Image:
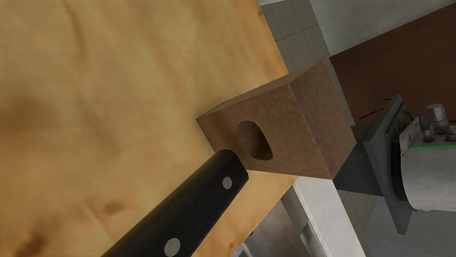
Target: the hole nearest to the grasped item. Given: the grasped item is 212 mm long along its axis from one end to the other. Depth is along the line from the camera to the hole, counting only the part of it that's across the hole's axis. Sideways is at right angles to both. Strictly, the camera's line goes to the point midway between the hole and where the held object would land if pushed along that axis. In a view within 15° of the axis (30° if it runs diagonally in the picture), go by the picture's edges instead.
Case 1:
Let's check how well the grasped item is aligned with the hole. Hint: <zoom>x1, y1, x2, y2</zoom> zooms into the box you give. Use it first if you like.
<zoom>110, 27, 340, 257</zoom>
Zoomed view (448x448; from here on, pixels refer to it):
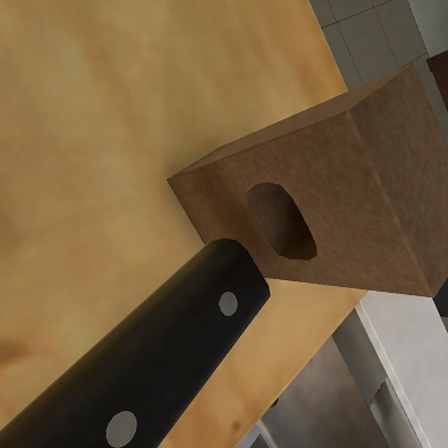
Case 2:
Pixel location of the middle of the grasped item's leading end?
[237, 269]
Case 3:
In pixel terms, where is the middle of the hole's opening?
[279, 222]
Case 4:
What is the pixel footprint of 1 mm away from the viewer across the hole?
1.8
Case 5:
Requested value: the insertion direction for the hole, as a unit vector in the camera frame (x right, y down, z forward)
[0.70, -0.50, 0.51]
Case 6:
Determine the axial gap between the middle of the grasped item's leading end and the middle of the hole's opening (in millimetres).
12.2
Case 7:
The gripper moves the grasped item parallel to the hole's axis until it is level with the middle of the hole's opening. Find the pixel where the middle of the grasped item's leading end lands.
[260, 249]
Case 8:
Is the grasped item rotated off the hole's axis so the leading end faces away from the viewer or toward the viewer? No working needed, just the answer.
away
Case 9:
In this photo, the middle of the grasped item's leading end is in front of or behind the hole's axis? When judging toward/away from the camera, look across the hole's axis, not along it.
behind
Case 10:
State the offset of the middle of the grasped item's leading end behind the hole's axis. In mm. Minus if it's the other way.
20.3
